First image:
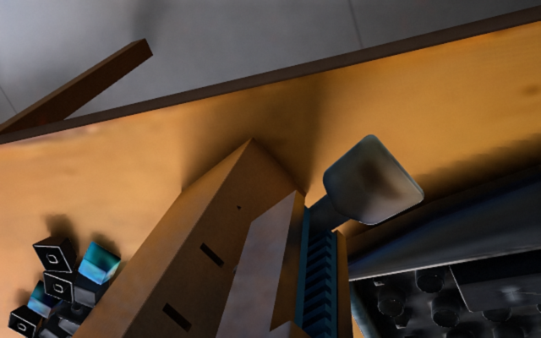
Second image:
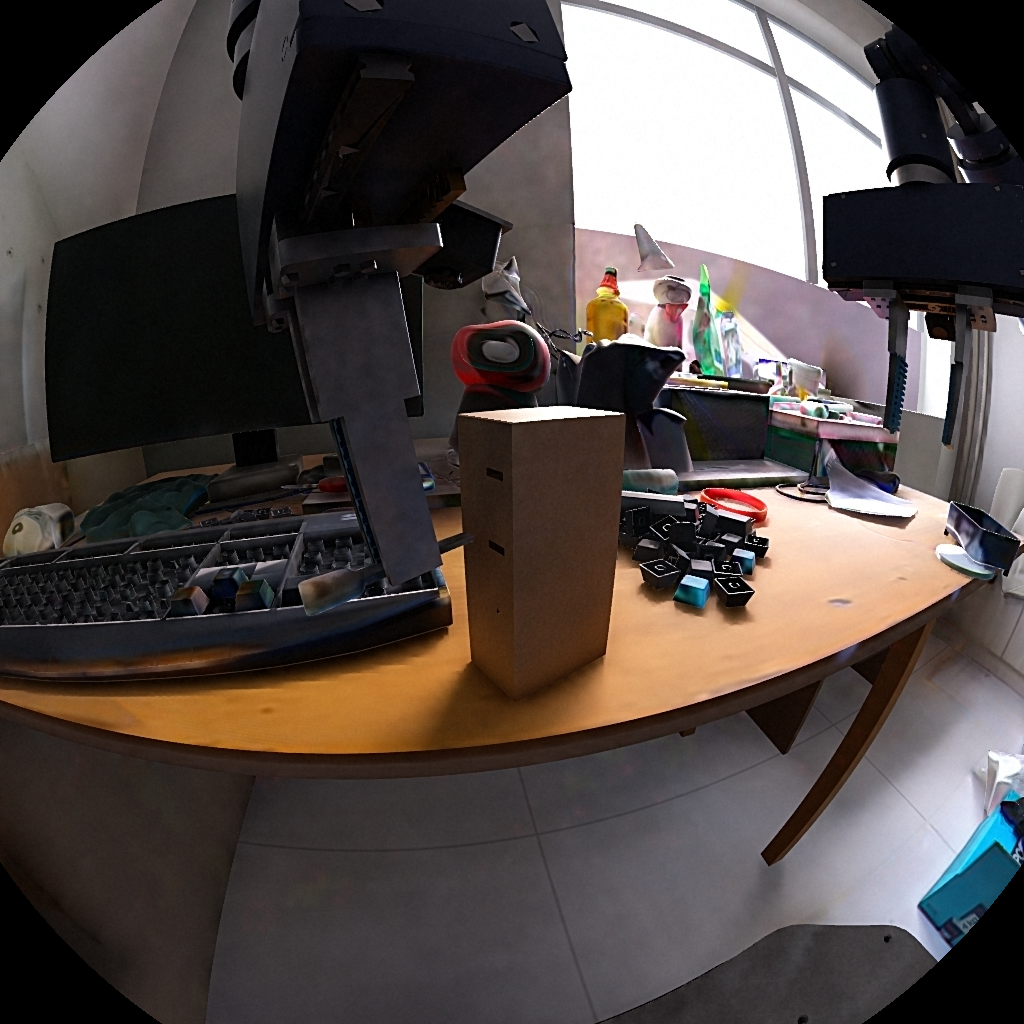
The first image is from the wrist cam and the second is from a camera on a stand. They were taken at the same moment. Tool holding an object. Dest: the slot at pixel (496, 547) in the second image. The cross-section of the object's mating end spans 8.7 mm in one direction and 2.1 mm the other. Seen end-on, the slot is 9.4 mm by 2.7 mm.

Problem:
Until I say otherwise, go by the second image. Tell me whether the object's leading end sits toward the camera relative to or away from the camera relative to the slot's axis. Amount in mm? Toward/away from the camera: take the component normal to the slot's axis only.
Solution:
away, 7.0 mm
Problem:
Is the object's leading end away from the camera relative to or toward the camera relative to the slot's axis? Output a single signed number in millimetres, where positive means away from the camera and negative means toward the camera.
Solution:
7.0
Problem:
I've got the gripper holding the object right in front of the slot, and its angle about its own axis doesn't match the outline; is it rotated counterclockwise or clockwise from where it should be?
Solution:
It's rotated 5° counterclockwise from where it should be.
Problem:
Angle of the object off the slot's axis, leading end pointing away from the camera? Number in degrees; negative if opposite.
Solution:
-1
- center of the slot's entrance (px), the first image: (212, 255)
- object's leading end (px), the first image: (238, 275)
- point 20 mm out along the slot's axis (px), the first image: (256, 227)
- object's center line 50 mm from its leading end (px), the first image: (370, 186)
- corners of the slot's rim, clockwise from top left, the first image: (203, 242), (224, 262), (221, 268), (199, 248)
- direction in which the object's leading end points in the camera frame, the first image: [-0.69, 0.55, 0.47]
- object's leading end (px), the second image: (471, 535)
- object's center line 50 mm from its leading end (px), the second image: (330, 588)
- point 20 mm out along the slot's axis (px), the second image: (441, 563)
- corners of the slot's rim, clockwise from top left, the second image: (488, 539), (504, 548), (504, 556), (488, 546)
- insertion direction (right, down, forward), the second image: [0.82, -0.20, 0.54]
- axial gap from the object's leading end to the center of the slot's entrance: 4.0 mm
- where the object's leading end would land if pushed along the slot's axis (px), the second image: (481, 532)
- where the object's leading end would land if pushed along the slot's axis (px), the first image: (230, 280)
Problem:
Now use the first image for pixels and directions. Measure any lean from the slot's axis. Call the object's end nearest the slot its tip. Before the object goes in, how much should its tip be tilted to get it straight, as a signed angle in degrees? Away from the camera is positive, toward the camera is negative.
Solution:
+5°
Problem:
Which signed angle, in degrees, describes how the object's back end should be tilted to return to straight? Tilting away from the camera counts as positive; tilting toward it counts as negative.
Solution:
-5°
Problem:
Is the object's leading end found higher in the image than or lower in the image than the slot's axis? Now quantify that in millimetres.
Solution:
lower, 9.2 mm
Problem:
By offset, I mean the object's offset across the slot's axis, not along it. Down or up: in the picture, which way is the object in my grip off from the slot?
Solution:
down
